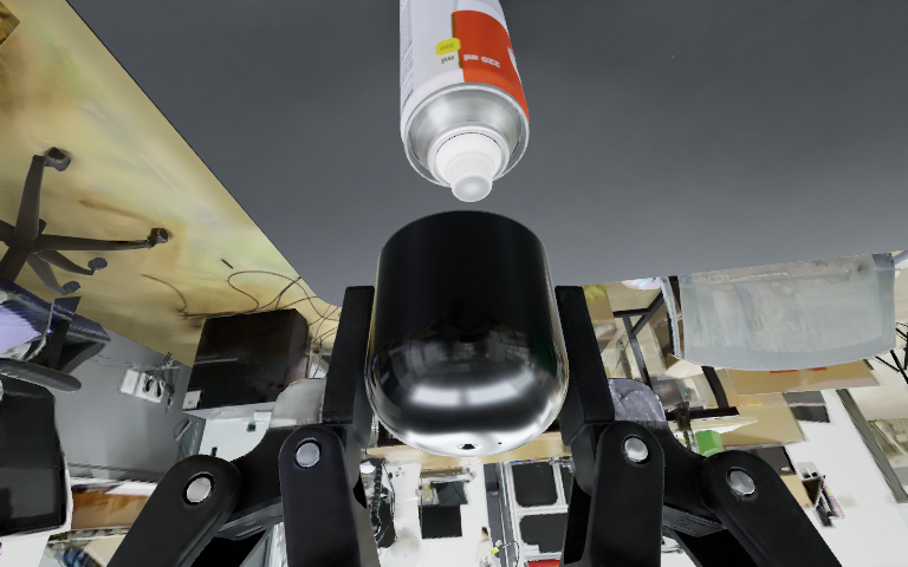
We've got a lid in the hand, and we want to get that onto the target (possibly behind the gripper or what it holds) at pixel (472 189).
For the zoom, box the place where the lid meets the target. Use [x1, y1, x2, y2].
[280, 110, 640, 470]
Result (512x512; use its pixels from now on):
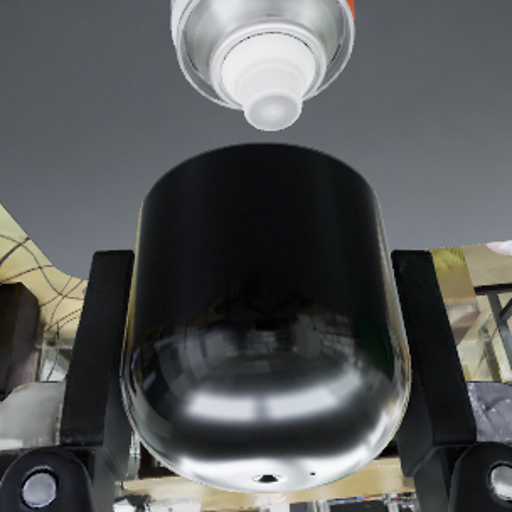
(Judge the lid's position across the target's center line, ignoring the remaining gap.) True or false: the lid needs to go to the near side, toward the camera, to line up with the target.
False
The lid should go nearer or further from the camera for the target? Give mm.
Further, 4.0 mm.
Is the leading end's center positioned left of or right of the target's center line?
Left
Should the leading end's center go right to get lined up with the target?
Yes
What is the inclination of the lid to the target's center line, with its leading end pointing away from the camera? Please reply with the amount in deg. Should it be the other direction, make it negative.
+7
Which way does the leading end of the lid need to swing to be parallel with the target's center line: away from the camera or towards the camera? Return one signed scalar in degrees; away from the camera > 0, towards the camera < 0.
-7
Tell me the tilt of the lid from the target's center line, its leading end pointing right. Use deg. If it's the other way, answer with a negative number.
+3
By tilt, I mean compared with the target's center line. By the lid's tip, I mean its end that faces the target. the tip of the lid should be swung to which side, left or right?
left
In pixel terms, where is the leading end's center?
x=260, y=230
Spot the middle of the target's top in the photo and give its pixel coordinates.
x=273, y=112
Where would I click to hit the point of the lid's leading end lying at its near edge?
x=248, y=141
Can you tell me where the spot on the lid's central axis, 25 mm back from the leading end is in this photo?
x=263, y=331
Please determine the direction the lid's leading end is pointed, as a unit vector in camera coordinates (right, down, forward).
[-0.01, -0.80, 0.60]
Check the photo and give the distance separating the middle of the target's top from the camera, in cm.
15.0 cm
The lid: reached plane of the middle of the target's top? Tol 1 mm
No
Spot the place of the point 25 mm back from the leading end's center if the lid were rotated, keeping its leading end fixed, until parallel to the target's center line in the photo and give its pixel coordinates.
x=270, y=337
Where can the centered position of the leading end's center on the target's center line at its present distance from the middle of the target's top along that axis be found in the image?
x=289, y=237
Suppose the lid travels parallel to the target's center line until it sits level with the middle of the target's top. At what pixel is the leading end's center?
x=247, y=104
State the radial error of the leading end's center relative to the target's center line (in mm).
7.5
